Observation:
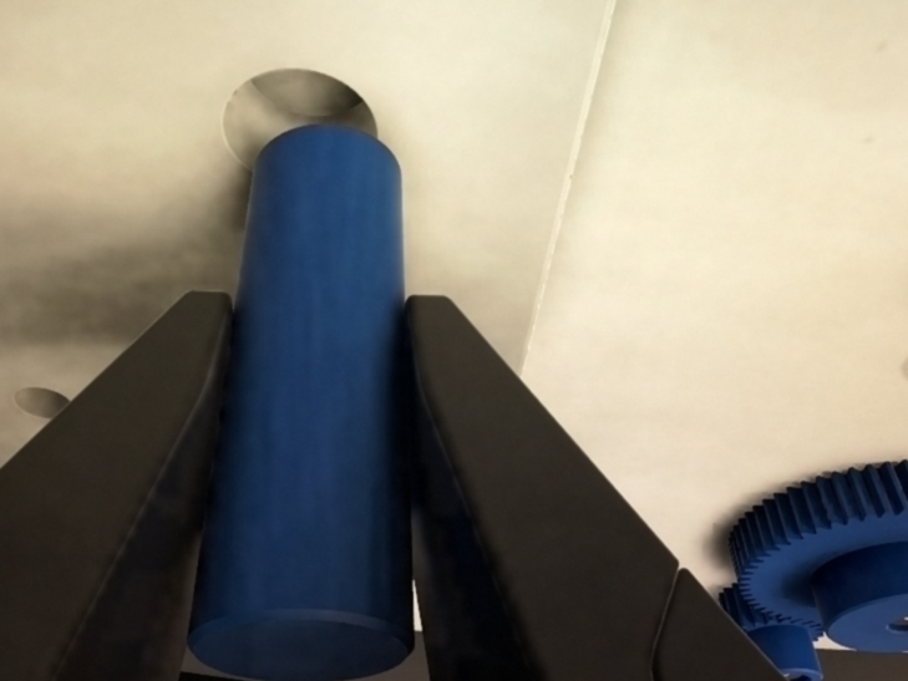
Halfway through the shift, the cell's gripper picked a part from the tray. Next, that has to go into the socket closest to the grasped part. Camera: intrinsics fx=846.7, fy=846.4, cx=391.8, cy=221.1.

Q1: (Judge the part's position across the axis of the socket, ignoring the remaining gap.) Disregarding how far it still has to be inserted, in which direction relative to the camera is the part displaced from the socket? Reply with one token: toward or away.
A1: away
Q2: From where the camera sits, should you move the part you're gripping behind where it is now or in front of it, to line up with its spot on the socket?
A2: In front
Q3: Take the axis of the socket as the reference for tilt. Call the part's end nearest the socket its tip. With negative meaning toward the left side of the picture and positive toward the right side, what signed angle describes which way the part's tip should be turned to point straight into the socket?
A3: +3°
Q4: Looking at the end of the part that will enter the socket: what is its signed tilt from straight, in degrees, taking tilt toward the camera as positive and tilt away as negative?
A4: 2°
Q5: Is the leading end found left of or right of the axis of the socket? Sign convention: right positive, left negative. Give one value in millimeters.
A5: 3.8
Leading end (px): (328, 176)
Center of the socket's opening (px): (299, 133)
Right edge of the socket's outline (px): (375, 144)
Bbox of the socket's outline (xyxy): [223, 70, 375, 188]
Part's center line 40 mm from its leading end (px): (308, 530)
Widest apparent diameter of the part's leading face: 148 px
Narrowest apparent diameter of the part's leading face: 105 px
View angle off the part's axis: 45 deg
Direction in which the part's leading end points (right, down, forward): [-0.01, -0.74, 0.67]
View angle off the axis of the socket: 40 deg
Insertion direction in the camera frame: [0.03, -0.71, 0.70]
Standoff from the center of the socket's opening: 2.7 mm
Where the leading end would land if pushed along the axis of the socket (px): (330, 160)
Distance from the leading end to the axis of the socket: 5.0 mm
